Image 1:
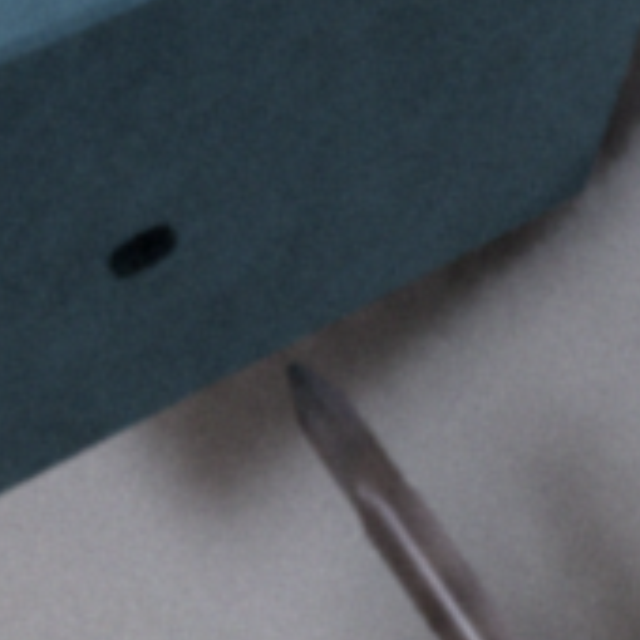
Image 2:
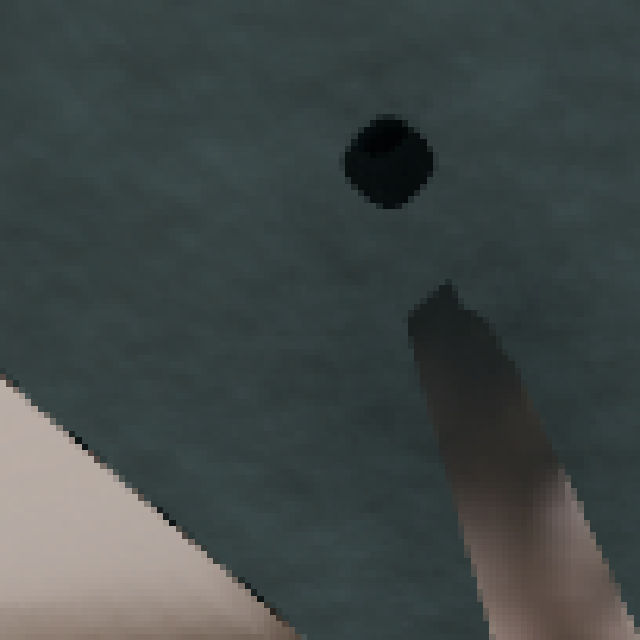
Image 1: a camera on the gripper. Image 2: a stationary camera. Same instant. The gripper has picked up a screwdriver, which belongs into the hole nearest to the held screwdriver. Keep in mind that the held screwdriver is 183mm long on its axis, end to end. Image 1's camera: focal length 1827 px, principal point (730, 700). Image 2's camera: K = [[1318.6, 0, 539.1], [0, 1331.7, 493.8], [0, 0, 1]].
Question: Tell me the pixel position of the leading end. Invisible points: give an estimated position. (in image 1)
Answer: (290, 365)
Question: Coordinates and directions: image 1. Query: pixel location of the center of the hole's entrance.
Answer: (142, 252)
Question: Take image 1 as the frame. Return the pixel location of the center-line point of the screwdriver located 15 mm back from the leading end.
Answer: (402, 527)
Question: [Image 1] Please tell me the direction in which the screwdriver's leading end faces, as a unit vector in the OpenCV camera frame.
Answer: [-0.58, -0.81, 0.10]
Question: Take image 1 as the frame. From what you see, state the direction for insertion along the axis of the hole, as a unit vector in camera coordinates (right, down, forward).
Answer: [-0.57, -0.82, 0.07]
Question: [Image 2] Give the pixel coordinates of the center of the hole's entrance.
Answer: (389, 163)
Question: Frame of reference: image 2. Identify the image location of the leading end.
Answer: (438, 296)
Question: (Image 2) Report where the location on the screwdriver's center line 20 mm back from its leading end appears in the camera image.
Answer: (492, 443)
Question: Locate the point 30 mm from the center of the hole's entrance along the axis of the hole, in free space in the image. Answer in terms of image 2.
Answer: (441, 343)
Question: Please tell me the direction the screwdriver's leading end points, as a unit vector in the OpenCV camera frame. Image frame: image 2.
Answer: [-0.19, -0.47, 0.86]
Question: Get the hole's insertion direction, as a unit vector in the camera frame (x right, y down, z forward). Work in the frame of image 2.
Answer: [-0.18, -0.49, 0.85]
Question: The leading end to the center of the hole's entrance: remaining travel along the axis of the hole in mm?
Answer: 12.3 mm
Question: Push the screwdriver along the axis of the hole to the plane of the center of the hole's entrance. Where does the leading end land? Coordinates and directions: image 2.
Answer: (417, 230)
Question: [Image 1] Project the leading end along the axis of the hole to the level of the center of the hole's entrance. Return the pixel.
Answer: (199, 234)
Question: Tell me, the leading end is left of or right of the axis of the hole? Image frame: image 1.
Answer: Right
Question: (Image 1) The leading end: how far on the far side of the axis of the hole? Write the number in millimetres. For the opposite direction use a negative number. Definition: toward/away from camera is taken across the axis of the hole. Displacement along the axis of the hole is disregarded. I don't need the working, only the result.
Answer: 2.6
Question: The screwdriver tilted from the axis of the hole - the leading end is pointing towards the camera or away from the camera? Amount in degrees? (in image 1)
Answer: 1.4° away
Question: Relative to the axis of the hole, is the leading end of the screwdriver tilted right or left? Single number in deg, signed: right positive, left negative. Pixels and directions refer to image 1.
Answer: 0.0
